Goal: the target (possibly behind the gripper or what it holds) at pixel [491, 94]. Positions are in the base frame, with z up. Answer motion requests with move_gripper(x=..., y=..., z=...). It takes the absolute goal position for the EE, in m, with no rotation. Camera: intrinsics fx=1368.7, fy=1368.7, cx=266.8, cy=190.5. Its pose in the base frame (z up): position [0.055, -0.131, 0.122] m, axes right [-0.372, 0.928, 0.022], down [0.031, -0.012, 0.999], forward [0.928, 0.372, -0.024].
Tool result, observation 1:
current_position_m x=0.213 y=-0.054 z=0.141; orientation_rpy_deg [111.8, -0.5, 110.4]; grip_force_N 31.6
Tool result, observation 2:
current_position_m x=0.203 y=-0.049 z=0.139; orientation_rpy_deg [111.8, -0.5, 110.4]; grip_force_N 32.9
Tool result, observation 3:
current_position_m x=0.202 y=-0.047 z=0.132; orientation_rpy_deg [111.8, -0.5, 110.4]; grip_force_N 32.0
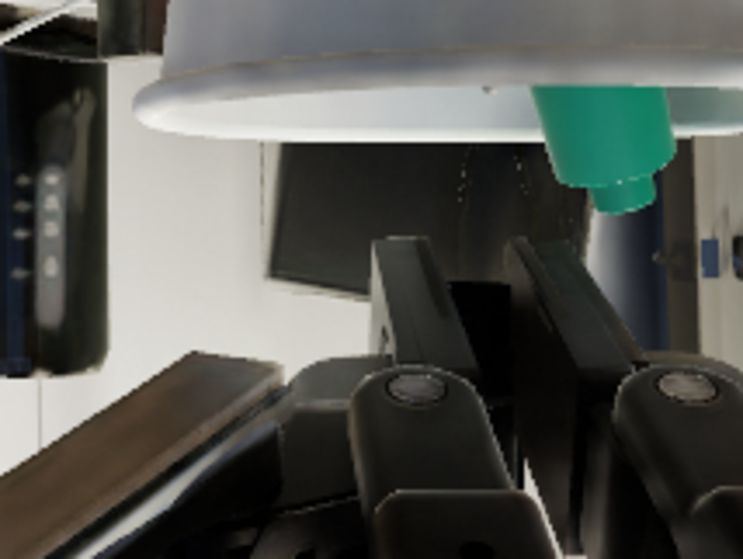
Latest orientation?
[111.8, -0.5, 110.4]
